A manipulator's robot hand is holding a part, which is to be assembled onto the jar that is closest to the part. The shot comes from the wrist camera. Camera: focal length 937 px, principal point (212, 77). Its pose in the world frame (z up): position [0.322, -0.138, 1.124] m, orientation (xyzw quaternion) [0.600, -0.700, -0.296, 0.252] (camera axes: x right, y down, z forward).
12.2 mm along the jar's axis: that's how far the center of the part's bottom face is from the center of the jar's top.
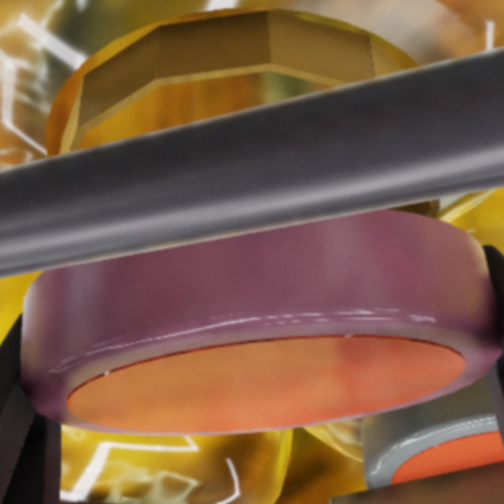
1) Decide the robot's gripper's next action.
Swing the part's back end 4 degrees left and 14 degrees closer to the camera, pivoting on its leading end. Shift the part 9 mm closer to the camera. Then guide it straight on.

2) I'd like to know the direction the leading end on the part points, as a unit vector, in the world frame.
[0.25, 0.05, -0.97]

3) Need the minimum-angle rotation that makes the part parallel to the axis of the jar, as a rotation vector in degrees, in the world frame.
[-3, 14, 0]

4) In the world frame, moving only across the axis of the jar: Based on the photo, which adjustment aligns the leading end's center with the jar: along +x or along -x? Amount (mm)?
9 mm +x
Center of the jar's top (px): (250, 200)
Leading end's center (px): (255, 295)
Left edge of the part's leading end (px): (28, 318)
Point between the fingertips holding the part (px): (256, 300)
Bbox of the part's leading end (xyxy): [23, 205, 486, 355]
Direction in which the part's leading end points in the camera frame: [-0.09, -0.86, 0.51]
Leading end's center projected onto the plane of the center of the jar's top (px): (253, 231)
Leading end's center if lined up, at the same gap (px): (252, 264)
